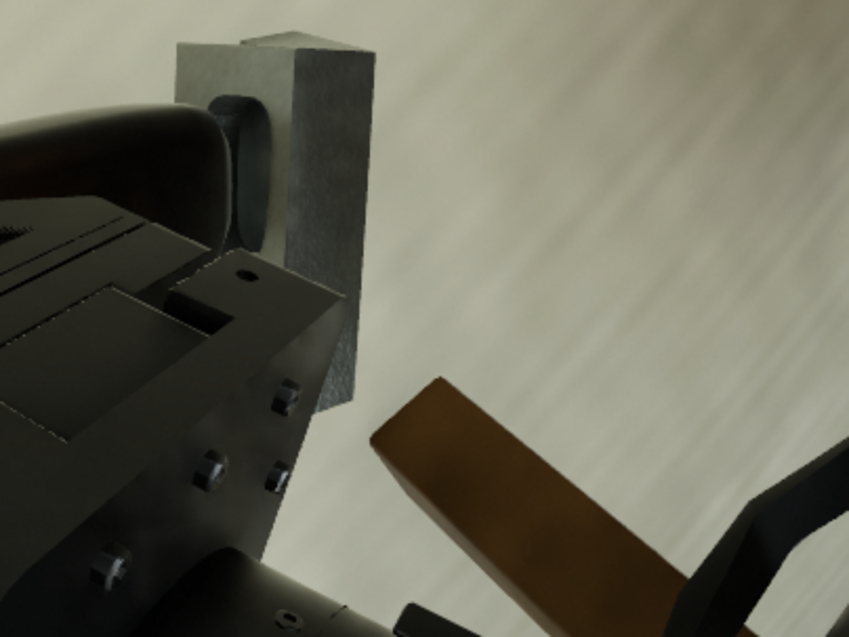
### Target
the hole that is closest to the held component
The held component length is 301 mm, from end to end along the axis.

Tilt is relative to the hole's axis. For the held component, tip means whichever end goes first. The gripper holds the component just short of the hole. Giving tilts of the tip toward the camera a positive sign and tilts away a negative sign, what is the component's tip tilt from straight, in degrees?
-7.3°

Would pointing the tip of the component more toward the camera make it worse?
No

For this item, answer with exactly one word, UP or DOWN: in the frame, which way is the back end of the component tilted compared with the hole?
DOWN

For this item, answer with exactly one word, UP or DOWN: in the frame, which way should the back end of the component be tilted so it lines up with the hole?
UP

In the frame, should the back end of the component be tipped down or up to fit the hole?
up

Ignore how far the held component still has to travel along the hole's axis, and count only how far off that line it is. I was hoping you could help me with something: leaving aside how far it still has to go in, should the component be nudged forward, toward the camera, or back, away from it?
back
